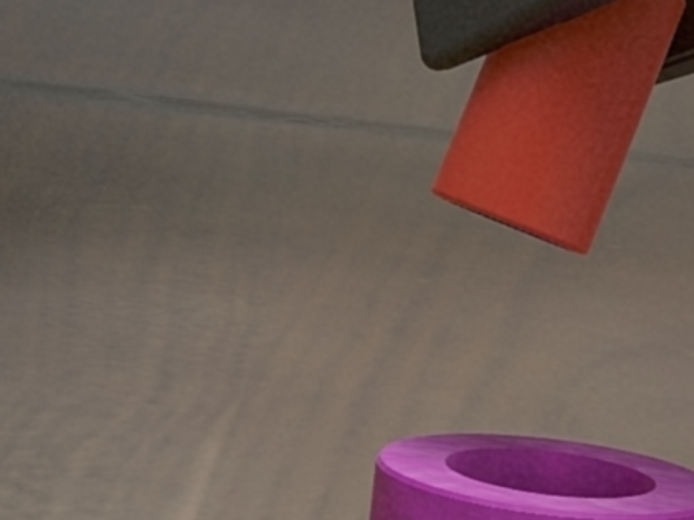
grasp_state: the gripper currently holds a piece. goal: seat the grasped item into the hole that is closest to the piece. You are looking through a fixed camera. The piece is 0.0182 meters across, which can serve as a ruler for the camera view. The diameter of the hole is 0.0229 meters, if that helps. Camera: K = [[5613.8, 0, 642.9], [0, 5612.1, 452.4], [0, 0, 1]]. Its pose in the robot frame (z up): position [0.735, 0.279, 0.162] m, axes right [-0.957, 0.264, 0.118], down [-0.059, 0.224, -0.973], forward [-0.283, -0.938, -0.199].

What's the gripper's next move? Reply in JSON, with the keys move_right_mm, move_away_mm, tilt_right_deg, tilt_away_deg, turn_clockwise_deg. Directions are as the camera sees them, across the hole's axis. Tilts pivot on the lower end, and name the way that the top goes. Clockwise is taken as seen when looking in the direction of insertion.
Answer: {"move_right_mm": 7.6, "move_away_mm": -2.2, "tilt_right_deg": -15, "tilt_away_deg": -10, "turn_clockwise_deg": 0}
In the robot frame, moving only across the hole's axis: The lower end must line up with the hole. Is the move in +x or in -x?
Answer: -x
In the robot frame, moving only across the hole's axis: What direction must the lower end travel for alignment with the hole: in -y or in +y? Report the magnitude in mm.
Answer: +y, 4.1 mm
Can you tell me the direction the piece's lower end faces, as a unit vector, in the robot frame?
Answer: [0.30, 0.09, -0.95]
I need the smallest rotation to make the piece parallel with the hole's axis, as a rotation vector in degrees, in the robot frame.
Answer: [-5, 17, 0]
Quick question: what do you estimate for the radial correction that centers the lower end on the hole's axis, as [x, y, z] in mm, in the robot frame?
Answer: [-6.7, 4.1, 0.0]
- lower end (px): (507, 225)
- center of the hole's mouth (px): (550, 472)
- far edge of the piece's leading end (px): (504, 225)
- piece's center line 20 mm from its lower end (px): (578, 51)
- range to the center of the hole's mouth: 60.2 cm
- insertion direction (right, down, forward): [-0.12, 0.97, 0.20]
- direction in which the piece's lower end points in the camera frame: [-0.38, 0.93, 0.02]
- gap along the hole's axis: 25.8 mm
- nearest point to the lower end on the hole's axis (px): (578, 237)
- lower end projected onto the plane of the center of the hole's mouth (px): (480, 460)
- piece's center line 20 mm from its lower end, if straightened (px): (529, 40)
